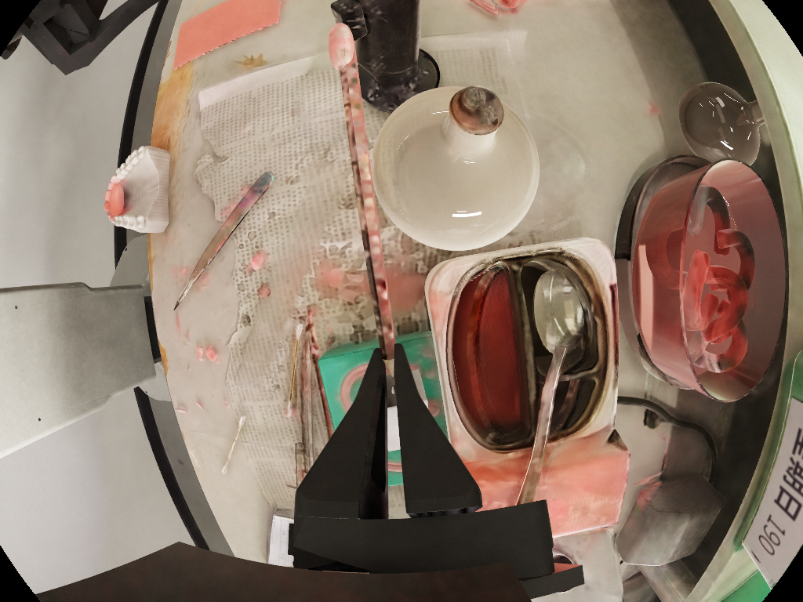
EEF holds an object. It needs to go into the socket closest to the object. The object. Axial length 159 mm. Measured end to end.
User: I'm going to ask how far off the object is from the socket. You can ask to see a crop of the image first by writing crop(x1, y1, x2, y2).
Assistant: crop(360, 310, 460, 410)
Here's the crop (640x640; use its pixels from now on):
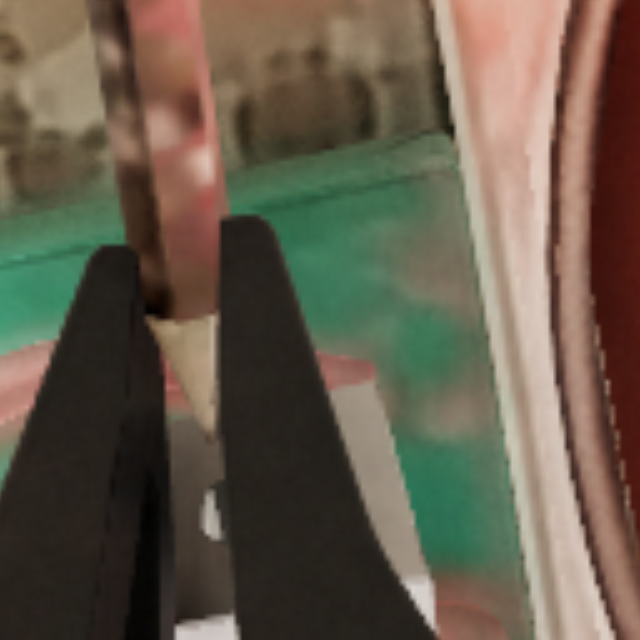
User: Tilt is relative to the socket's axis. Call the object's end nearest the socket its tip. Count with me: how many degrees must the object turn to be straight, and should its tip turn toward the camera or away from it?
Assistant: 16 degrees, away from the camera.
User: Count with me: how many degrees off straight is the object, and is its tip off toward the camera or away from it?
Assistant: 16 degrees, toward the camera.
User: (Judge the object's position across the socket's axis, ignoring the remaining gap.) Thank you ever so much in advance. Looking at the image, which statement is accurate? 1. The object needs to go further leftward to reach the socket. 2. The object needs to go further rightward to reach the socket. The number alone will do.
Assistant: 2
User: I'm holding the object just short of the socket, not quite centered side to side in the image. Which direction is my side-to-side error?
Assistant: Leftward.
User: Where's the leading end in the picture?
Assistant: (212, 441)
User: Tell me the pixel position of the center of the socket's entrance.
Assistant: (259, 508)
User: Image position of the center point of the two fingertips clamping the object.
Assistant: (188, 276)
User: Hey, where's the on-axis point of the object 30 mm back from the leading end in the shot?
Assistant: (151, 55)
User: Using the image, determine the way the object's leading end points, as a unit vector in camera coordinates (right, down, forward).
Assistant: [0.13, 0.95, 0.30]
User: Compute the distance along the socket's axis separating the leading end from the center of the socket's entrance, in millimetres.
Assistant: 8.3 mm
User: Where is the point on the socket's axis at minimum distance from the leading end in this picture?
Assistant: (244, 435)
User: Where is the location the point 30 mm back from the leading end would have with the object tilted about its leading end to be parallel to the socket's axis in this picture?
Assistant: (145, 120)
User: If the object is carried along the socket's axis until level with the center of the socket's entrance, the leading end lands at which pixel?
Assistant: (228, 514)
